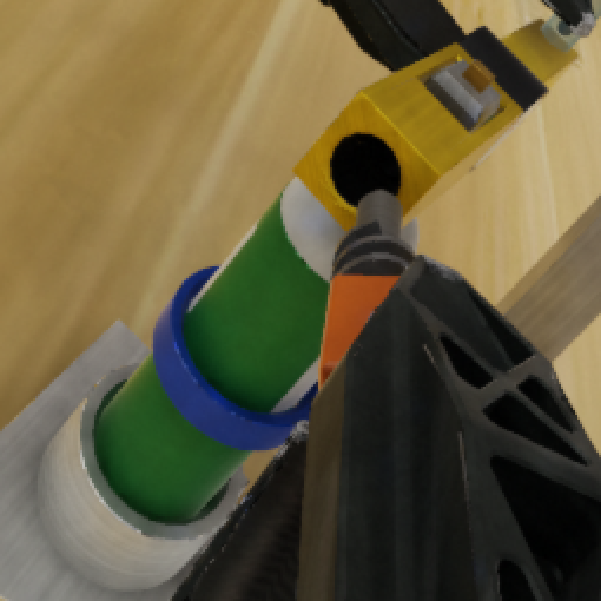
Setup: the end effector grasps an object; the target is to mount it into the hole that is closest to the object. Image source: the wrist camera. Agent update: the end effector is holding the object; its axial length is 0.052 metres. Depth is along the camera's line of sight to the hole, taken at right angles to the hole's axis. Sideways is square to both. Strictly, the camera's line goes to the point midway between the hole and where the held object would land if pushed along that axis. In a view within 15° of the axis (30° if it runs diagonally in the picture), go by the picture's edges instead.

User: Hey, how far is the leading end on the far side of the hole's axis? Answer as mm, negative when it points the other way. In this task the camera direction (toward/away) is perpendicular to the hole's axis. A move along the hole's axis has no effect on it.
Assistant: -3.0

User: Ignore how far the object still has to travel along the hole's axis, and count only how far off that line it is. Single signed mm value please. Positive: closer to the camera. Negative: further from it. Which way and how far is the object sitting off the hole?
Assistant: 3.0

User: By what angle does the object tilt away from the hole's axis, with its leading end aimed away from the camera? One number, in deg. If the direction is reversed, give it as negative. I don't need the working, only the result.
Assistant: +11.5

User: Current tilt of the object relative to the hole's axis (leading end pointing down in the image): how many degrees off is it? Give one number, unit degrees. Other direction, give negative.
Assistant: -24.8

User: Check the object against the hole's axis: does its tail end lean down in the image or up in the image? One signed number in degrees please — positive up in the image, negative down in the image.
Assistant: -24.8
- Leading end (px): (381, 195)
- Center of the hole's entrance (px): (364, 173)
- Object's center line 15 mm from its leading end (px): (376, 254)
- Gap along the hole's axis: 3.9 mm
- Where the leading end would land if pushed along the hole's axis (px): (392, 187)
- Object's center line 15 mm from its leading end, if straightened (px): (333, 229)
